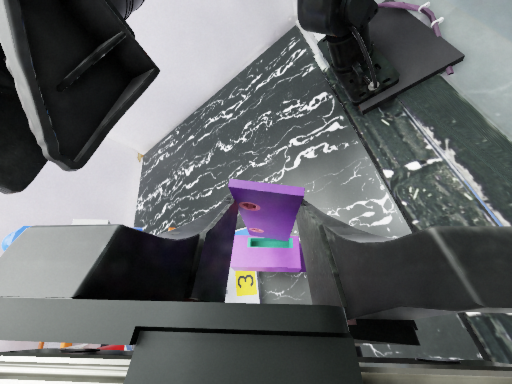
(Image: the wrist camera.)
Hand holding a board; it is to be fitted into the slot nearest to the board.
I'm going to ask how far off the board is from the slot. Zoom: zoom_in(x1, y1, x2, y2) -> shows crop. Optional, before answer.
zoom_in(200, 110, 350, 260)
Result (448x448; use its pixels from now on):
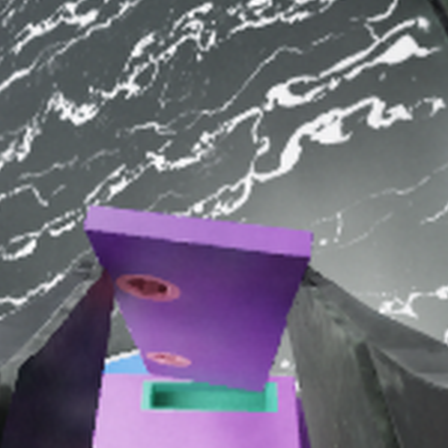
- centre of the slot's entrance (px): (208, 396)
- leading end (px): (205, 376)
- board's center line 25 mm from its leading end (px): (204, 360)
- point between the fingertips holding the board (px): (199, 258)
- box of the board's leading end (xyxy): [148, 360, 264, 392]
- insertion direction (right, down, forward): [0.08, 0.53, 0.84]
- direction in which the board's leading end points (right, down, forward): [0.08, 0.45, 0.89]
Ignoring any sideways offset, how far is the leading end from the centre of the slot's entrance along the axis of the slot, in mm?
Unclear at this size: roughly 12 to 40 mm. A closer look would settle it.
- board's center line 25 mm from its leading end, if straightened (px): (204, 354)
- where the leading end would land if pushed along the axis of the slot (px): (206, 396)
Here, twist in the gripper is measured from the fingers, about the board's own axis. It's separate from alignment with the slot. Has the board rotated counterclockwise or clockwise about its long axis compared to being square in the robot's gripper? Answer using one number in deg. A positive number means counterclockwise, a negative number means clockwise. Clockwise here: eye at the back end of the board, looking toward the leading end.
-9
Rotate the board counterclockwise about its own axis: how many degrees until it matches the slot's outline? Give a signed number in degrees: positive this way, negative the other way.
8
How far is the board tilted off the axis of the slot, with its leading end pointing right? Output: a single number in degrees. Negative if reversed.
0
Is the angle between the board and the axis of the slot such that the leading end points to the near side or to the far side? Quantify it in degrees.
6° to the far side
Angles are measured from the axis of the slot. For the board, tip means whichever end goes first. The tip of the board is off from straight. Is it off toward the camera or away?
away
